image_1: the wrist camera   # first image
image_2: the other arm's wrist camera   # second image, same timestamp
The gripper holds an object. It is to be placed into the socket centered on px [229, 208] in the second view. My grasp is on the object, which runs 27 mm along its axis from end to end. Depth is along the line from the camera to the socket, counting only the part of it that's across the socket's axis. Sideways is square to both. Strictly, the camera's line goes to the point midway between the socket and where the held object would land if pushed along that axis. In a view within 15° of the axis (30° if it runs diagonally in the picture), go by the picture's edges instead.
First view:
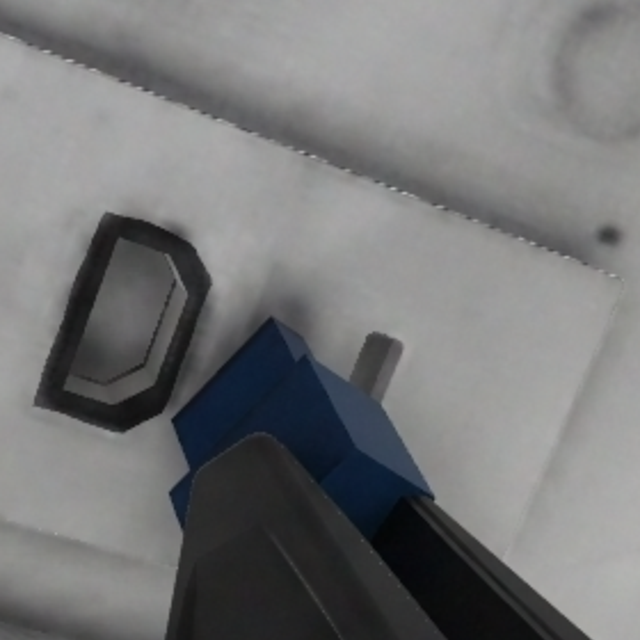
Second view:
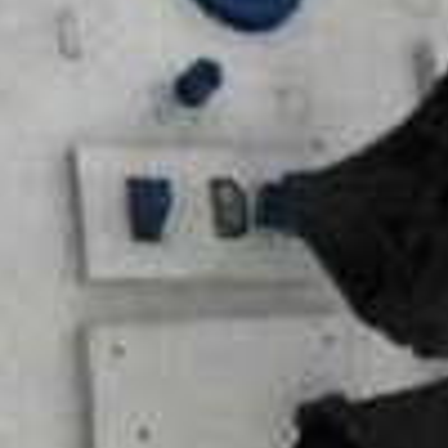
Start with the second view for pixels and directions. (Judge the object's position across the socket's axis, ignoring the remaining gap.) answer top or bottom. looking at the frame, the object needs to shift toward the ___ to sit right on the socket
top
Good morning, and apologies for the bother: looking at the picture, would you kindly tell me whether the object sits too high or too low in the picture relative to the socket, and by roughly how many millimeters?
Too low, by 7.3 mm
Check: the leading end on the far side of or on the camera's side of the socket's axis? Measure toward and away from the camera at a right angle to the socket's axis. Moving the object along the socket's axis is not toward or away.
Far side
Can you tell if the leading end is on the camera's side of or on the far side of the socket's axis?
Far side
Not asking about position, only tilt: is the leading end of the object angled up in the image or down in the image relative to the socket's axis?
Up
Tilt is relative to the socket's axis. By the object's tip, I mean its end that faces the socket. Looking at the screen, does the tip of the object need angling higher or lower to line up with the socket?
Lower
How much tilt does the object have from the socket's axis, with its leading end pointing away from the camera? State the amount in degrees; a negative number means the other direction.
-2.7
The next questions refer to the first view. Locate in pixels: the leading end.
(245, 384)
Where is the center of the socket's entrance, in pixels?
(131, 327)
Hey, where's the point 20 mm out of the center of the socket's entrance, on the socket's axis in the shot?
(157, 375)
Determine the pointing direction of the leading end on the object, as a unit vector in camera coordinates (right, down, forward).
[-0.28, -0.60, 0.75]
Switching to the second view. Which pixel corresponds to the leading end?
(265, 207)
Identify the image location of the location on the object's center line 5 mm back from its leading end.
(274, 206)
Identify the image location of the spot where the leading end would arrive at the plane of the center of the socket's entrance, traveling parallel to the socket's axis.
(259, 210)
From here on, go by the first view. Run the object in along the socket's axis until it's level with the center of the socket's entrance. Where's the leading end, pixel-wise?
(238, 375)
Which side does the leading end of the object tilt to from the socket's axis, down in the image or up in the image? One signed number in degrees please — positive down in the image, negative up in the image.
-20.7
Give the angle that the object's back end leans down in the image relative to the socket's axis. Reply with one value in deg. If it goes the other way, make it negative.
+20.7
